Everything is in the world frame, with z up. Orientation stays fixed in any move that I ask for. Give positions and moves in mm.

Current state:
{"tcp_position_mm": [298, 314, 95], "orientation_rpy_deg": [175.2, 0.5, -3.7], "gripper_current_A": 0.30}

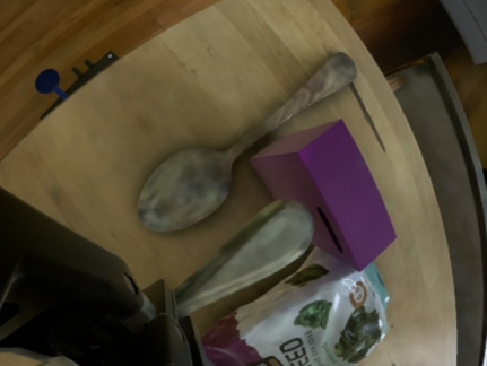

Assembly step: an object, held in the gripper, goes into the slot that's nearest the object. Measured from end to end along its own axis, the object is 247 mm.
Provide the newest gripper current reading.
0.30 A
